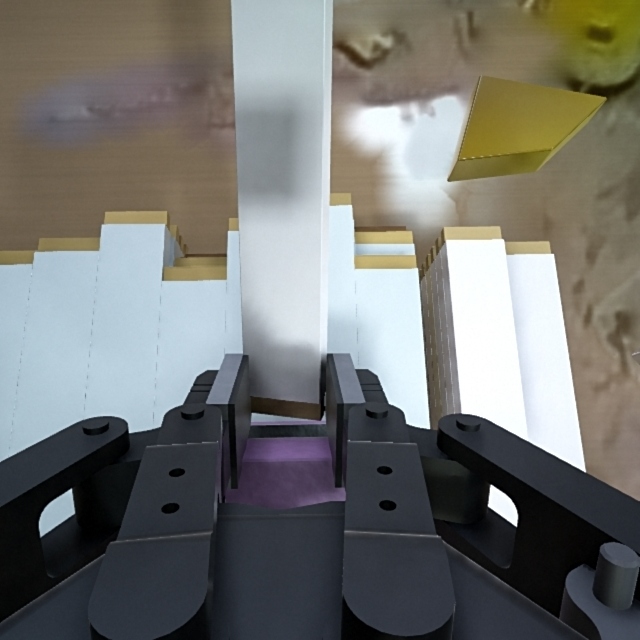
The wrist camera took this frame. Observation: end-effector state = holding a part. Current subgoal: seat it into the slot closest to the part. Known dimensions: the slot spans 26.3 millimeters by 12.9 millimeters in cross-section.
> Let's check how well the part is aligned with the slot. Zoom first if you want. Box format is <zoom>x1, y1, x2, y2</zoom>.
<zoom>80, 110, 430, 460</zoom>
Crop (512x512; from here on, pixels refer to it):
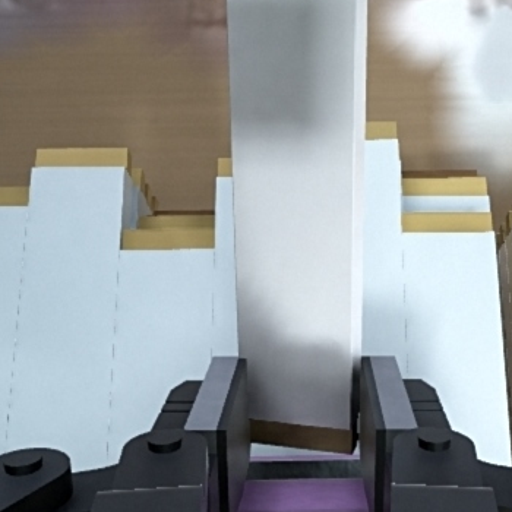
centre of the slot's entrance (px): (302,469)
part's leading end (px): (301,443)
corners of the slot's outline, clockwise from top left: (241,461), (365,459), (368,477), (234,480)
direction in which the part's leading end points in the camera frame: [-0.01, 0.95, 0.31]
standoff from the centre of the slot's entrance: 5.4 mm
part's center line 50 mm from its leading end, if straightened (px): (297,196)
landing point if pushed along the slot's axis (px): (301,469)
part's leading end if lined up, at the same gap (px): (302,443)
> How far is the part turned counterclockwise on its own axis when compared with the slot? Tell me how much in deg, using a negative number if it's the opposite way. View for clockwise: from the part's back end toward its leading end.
-14
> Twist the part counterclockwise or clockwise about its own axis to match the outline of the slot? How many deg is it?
counterclockwise, 14°
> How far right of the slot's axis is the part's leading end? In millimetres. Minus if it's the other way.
-0.2
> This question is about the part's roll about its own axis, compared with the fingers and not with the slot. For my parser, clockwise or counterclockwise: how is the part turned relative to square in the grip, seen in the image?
clockwise
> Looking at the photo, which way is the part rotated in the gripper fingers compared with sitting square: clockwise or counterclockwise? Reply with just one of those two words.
clockwise
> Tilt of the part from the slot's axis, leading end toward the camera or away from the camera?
away
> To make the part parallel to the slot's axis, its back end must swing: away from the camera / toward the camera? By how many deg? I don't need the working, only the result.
away, 13°
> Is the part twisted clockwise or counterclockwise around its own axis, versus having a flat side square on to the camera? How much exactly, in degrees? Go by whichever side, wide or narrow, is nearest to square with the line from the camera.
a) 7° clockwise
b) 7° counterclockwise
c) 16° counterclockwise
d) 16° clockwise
d
